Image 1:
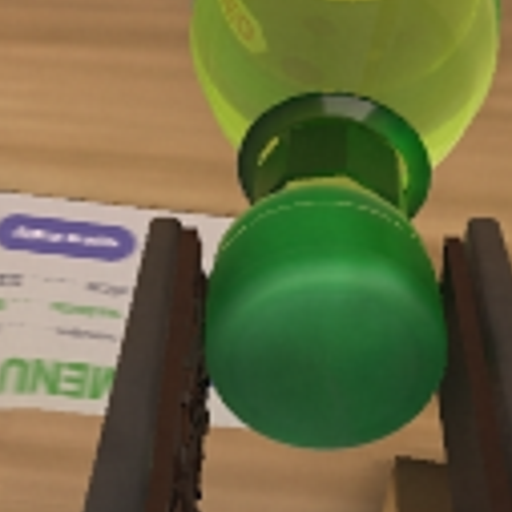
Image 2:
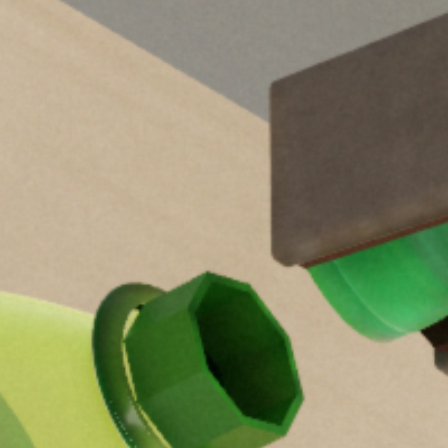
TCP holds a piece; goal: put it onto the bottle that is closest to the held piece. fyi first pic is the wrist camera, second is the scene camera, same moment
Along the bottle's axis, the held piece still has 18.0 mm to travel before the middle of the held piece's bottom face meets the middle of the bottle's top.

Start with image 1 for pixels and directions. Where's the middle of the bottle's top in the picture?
[328, 230]
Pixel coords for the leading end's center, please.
[321, 276]
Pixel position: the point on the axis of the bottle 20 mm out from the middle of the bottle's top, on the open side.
[321, 335]
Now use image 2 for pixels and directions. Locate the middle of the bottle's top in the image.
[246, 353]
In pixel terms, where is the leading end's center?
[341, 246]
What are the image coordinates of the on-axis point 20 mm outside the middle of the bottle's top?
[361, 295]
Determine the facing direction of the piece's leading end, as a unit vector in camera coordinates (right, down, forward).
[-0.80, 0.43, 0.42]
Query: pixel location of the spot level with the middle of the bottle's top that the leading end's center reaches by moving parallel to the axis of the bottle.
[239, 298]
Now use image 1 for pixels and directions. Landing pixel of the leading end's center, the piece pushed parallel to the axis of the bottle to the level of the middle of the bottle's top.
[327, 186]
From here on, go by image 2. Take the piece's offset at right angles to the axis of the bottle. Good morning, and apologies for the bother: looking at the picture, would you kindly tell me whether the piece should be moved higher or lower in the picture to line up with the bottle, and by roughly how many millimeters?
Lower, by 7 mm
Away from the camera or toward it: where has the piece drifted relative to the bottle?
Away from it
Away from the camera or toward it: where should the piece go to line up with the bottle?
Toward it
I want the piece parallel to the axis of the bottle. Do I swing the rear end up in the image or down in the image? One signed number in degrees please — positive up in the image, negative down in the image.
-1
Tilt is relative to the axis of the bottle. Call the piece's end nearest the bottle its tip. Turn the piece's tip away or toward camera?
away
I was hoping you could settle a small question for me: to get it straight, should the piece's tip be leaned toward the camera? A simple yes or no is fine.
No
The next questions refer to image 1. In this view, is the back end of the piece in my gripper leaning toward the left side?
No
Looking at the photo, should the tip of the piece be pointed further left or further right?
It should be pointed further right.
